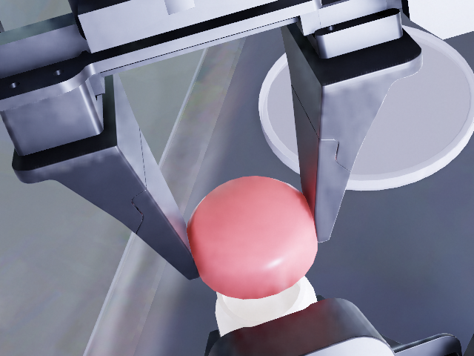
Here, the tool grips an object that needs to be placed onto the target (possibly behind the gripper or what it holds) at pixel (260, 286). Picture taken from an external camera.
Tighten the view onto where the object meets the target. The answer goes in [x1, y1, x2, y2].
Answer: [140, 86, 410, 356]
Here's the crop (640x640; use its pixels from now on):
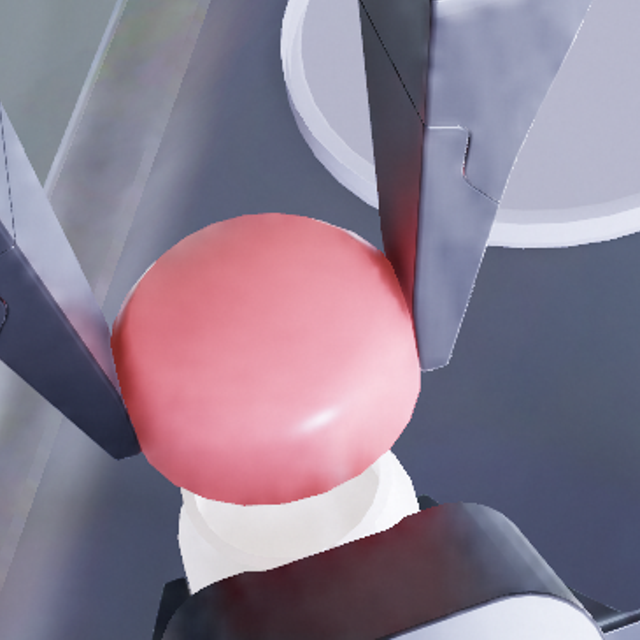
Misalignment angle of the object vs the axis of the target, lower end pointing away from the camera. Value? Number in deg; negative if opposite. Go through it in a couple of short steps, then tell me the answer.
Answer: Lower end at (272, 383)
10 mm back along its center line: (260, 337)
If it were straight, that would be at (263, 342)
The difference has a component of 5.7 px farther from the camera
At about 5.91 px/mm, that's 5.7 / 5.91 = 1.0 mm
Its back end leans asin(1.0 / 10) = 6° that way, so its lower end points closer to the camera
=> -6
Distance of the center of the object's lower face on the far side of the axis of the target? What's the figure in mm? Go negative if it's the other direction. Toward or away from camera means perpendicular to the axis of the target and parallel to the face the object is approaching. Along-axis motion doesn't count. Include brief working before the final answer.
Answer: Lower end at (272, 383), target at (286, 474)
Gap along the axis ≈ 36.6 mm
Pushed straight on, it lands at (303, 513)
Its miss has a component of 42.5 px closer to the camera
Scale that way ≈ 5.5 px/mm
Offset = 42.5 / 5.5 = 7.7 mm
=> -7.7
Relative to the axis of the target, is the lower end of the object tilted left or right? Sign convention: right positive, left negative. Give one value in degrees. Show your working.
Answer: Lower end at (272, 383)
10 mm back along its center line: (260, 337)
If it were straight, that would be at (263, 342)
The difference has a component of 1.0 px left
At about 7.27 px/mm, that's 1.0 / 7.27 = 0.1 mm
Its back end leans asin(0.1 / 10) = 1° that way, so its lower end points right
=> 1
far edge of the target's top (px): (265, 387)
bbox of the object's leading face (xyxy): [127, 272, 419, 506]
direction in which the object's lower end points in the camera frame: [0.18, 0.69, 0.71]
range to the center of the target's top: 30.8 cm
